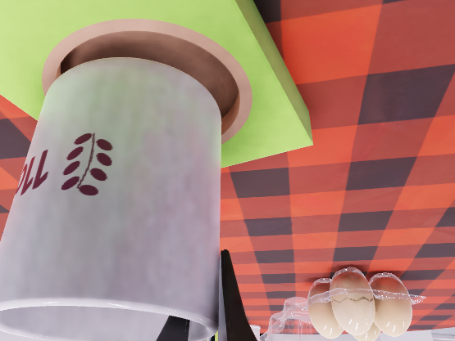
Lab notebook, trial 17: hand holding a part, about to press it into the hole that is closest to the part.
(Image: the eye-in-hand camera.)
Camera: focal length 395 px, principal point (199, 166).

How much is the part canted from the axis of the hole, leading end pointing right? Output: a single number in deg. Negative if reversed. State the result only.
-1
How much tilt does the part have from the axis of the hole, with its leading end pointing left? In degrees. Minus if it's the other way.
1
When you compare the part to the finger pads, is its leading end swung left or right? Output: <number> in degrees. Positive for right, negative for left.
0
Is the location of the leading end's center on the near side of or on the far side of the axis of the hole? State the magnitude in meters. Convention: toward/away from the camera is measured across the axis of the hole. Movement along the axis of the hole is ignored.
0.0093 m to the far side
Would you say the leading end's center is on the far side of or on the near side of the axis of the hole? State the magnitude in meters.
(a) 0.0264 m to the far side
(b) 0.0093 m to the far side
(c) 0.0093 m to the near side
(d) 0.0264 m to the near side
b
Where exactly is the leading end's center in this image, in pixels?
(135, 118)
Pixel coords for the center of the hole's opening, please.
(148, 104)
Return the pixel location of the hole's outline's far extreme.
(140, 152)
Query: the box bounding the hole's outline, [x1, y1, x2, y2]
[54, 30, 239, 153]
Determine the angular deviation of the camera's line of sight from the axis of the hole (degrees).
50
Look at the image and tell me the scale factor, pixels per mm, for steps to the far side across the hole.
1.4
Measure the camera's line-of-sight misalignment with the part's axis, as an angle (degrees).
52
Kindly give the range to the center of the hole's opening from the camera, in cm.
18.9 cm
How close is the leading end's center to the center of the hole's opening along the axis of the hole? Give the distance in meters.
0.0023 m
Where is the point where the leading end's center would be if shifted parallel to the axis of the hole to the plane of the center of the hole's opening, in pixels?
(135, 114)
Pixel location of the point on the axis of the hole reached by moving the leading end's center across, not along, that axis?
(148, 107)
